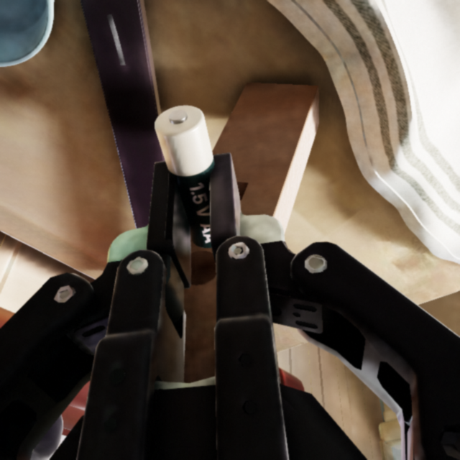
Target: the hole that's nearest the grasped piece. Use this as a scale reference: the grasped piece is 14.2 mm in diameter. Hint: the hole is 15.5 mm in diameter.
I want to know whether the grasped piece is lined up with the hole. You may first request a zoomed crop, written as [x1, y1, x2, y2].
[160, 100, 360, 300]
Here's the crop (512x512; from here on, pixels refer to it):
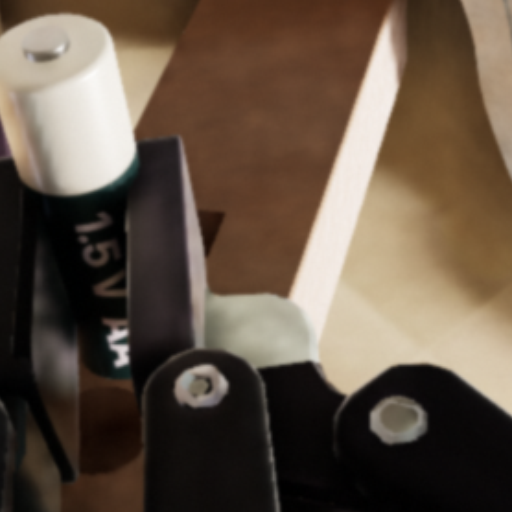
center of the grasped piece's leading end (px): (128, 346)
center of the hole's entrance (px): (99, 429)
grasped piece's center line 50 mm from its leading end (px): (44, 41)
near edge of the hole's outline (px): (112, 471)
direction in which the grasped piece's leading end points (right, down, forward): [0.15, 0.67, 0.73]
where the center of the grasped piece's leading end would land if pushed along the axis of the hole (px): (143, 398)
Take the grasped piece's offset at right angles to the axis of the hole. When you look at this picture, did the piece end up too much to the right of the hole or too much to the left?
right
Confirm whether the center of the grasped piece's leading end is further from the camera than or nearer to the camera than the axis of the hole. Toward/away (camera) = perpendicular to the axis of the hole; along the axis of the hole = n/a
further
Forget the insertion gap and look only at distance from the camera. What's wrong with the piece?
Too far from the camera.
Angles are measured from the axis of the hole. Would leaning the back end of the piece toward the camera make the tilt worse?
No
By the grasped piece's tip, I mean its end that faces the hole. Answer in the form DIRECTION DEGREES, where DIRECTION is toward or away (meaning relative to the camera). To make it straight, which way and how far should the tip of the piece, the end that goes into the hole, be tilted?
away 2
